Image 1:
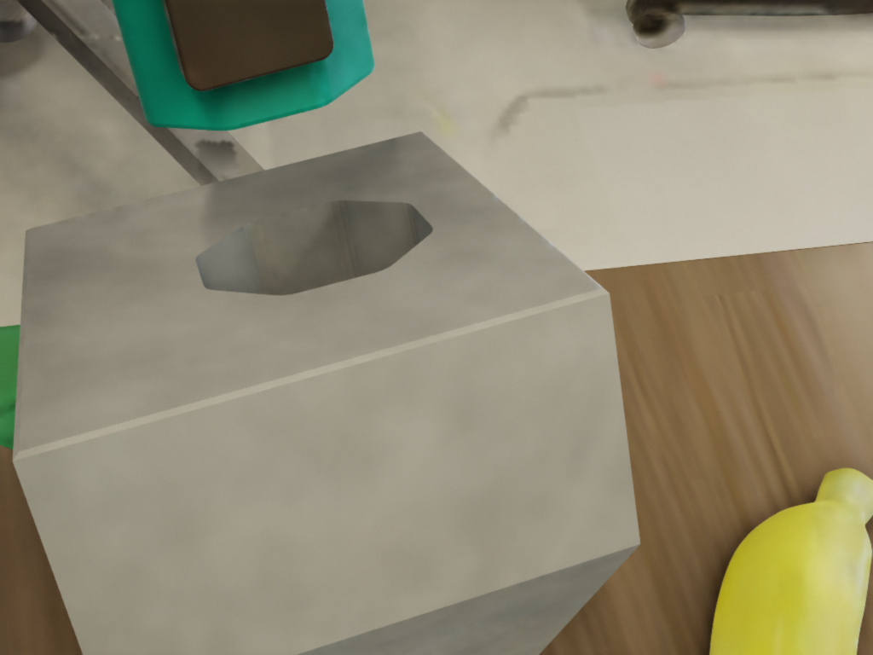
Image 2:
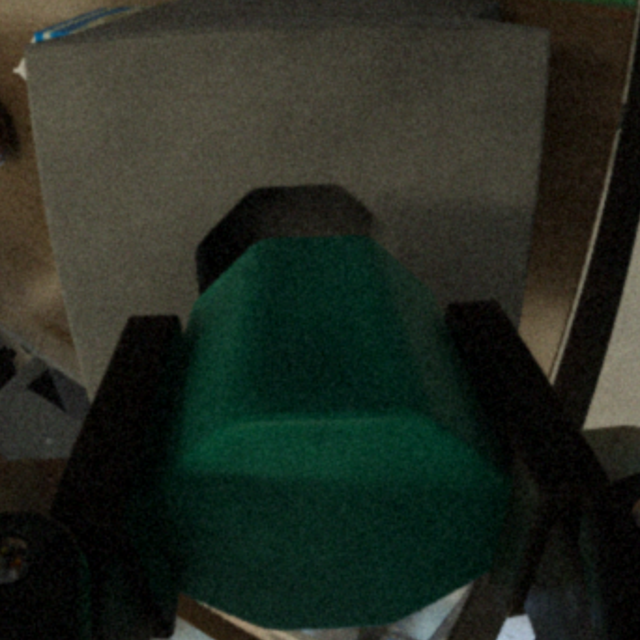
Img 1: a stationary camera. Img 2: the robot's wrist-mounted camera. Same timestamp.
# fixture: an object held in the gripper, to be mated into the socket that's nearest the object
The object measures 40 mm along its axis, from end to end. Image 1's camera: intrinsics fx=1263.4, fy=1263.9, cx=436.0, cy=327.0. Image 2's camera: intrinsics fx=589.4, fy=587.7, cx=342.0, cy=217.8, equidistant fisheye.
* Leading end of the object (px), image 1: (256, 85)
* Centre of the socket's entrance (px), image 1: (312, 243)
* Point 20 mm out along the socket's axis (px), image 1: (287, 132)
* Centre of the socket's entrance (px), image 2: (297, 279)
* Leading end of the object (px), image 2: (315, 344)
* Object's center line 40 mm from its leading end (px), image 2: (330, 549)
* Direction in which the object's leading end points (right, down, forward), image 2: [-0.08, -0.35, 0.93]
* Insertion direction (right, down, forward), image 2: [-0.16, -0.36, 0.92]
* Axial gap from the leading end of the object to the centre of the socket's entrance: 28.7 mm
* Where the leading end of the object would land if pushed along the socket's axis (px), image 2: (297, 265)
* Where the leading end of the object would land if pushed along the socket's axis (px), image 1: (294, 248)
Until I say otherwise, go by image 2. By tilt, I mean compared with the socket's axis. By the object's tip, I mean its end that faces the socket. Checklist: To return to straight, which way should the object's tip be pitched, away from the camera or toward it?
The tip should be pitched 2° toward the camera.
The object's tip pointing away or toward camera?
away
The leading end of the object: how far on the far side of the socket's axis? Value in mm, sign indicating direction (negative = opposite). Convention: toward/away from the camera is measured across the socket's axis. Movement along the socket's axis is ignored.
-3.1
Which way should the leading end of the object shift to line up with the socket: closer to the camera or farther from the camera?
Farther
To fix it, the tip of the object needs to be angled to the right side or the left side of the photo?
It needs to be angled to the left side.
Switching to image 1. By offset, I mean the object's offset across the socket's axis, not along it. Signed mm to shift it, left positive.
-3.1 mm
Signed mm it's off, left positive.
3.1 mm
